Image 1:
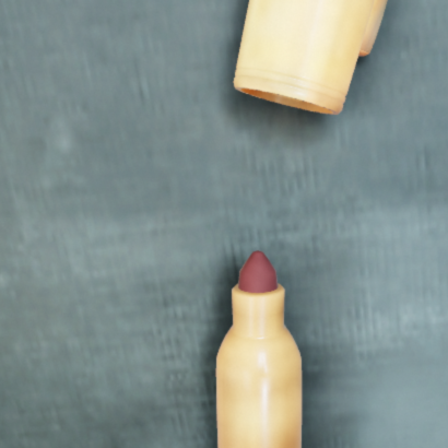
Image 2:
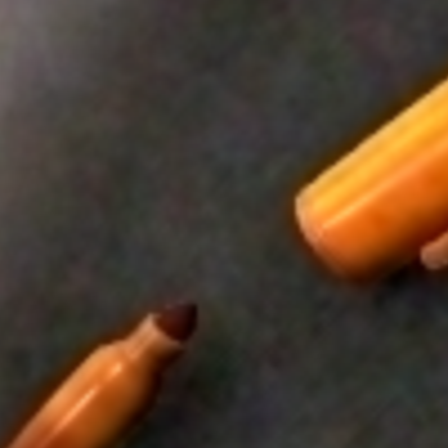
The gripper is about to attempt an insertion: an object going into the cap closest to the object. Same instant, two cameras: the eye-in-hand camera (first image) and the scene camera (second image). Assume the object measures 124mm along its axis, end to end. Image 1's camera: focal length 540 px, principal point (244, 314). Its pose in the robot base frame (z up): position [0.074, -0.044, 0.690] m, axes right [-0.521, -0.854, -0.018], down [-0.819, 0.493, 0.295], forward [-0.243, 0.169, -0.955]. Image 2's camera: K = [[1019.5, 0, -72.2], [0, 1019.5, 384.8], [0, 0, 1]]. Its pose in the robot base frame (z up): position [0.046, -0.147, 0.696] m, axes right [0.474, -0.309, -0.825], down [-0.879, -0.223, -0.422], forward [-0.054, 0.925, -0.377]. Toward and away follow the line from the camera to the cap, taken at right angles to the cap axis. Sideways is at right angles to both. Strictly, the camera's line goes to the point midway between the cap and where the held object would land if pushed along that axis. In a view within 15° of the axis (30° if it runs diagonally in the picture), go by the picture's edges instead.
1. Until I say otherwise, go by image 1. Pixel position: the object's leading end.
(257, 250)

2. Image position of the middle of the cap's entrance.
(286, 101)

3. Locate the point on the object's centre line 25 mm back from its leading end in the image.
(259, 431)

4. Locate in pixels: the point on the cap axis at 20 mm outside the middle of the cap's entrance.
(246, 263)

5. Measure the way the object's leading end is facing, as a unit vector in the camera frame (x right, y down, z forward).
[-0.02, -0.94, -0.35]

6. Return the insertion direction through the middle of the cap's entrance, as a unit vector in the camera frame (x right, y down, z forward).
[0.23, -0.93, -0.30]

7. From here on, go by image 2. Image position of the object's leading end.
(194, 303)

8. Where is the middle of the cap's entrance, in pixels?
(335, 238)

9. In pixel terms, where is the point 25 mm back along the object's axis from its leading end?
(74, 434)

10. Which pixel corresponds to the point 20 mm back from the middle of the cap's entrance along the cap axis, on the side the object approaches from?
(205, 328)

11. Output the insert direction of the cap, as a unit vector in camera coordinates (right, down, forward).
[0.55, -0.47, -0.69]

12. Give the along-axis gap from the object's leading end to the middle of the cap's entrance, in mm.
17 mm

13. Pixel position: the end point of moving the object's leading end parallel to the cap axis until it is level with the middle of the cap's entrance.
(306, 223)

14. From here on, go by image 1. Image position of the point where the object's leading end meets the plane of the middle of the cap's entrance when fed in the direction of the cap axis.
(295, 99)

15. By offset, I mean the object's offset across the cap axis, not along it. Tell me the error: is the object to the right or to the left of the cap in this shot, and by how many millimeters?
To the right, 1 millimeter

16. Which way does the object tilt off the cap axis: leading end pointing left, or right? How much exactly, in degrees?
left, 14°

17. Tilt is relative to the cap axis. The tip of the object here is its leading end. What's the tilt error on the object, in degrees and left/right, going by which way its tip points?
14° left

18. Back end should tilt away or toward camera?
toward

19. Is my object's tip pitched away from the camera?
No.

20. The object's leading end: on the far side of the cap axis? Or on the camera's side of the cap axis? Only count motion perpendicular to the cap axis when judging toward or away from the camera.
camera's side

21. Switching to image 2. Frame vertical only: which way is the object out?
Toward the top

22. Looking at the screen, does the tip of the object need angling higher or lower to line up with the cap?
Lower

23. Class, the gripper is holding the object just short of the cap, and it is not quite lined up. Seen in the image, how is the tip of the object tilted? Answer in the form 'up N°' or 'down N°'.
up 11°
